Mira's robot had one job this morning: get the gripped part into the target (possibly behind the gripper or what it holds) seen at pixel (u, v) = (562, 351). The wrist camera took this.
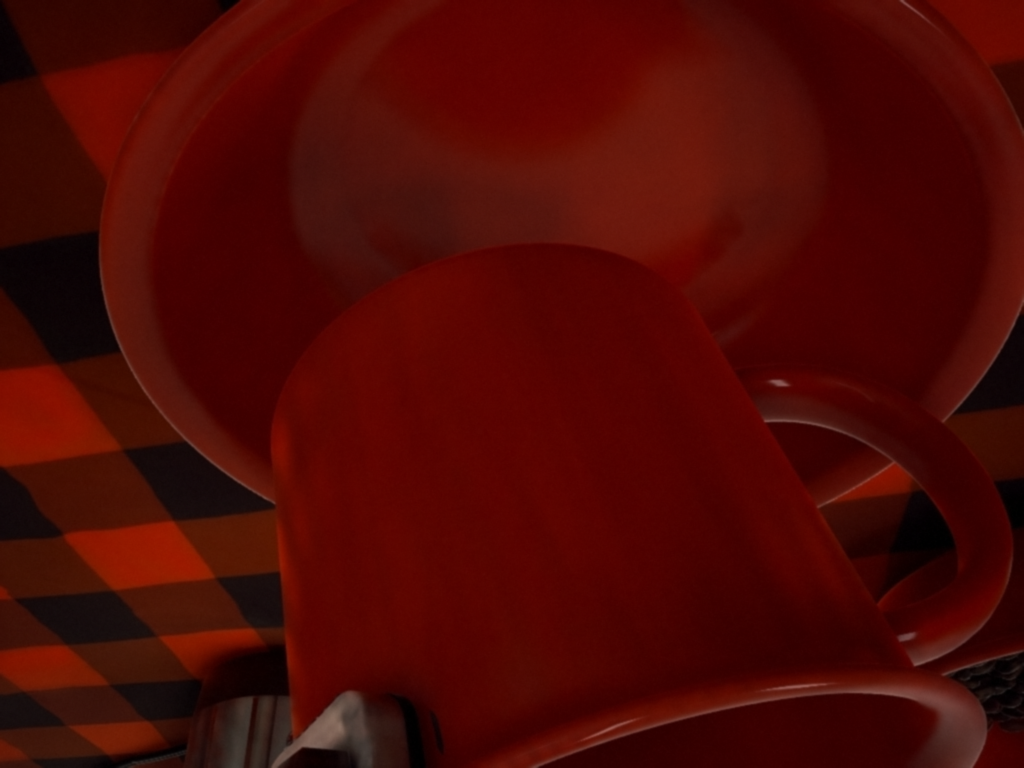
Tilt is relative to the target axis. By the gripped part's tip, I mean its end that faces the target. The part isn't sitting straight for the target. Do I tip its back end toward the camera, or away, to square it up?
Away

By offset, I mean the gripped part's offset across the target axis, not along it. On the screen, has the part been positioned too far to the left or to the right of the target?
It has been positioned too far to the left.

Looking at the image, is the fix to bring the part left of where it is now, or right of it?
The fix is to bring it right.

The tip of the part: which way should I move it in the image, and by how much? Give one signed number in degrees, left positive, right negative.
-13.9°

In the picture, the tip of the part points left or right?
left

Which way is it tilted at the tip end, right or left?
left

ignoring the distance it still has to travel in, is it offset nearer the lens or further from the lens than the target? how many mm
further from the lens, 2.7 mm
